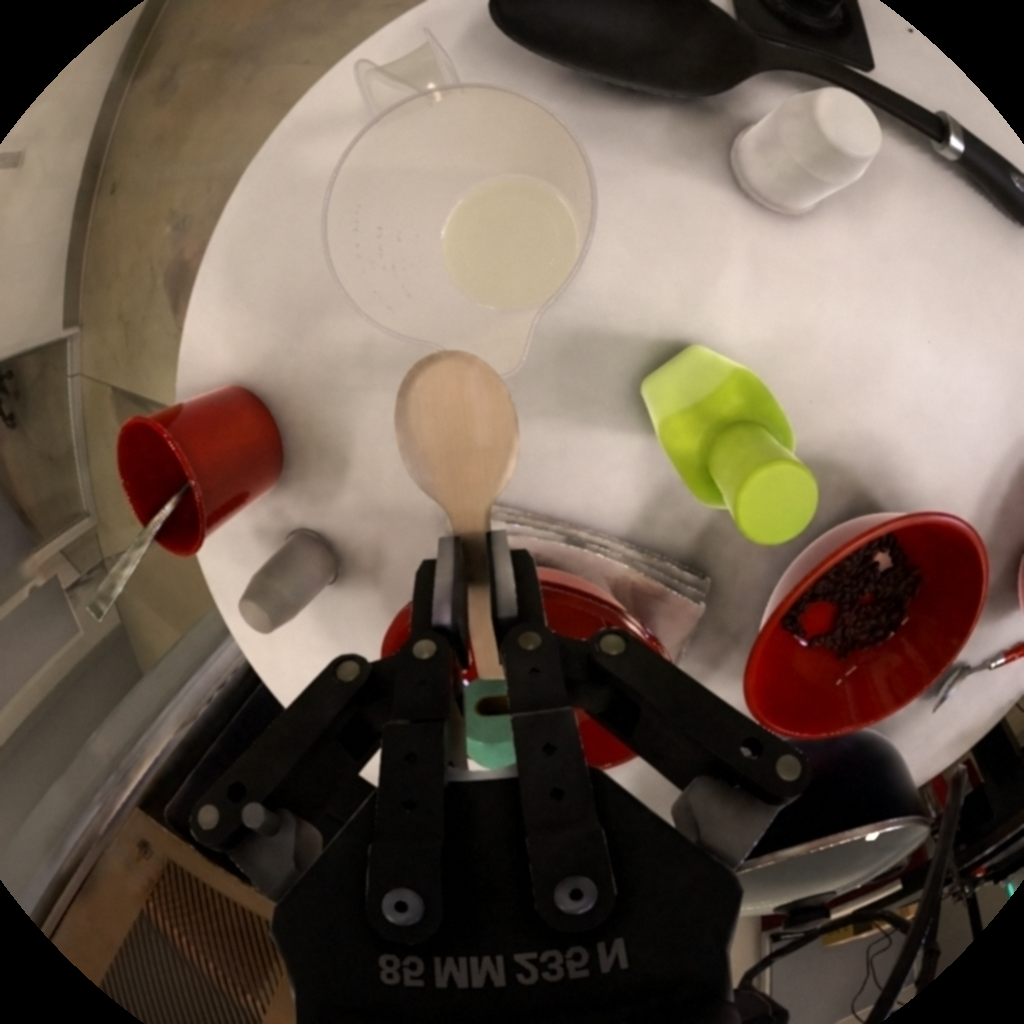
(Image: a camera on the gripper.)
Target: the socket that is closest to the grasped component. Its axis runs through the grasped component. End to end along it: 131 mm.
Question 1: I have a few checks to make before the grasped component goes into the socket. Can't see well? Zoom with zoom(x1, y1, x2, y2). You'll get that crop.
zoom(430, 550, 610, 730)
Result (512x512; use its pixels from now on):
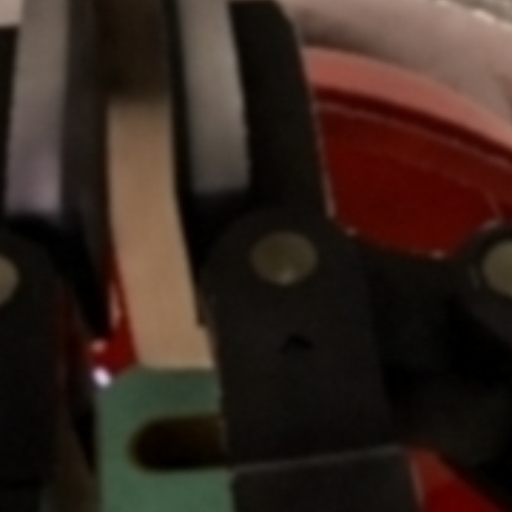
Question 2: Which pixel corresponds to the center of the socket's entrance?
(191, 442)
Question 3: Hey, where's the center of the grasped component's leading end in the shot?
(182, 358)
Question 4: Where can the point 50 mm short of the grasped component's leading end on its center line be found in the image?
(144, 120)
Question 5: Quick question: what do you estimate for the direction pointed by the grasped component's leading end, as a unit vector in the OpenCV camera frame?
[0.06, 0.83, 0.55]
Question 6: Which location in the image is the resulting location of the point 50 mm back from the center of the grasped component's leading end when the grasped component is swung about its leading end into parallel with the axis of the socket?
(108, 87)
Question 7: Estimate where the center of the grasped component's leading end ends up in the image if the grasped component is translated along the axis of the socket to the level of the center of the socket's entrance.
(208, 447)
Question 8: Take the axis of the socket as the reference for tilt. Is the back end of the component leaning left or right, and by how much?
Right, 3.6°
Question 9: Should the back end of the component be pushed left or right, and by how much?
Left, 3.6°
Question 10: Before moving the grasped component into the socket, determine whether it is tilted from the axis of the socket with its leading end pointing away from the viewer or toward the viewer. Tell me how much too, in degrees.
away, 8.9°
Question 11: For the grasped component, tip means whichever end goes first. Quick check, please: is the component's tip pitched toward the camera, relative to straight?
No
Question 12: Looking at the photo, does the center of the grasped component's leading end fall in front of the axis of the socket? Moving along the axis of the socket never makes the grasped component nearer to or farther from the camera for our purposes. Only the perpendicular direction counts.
yes
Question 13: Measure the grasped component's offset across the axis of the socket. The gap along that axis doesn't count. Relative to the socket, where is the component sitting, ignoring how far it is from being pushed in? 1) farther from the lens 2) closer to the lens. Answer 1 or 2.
2
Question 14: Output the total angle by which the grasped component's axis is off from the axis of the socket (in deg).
9.6°
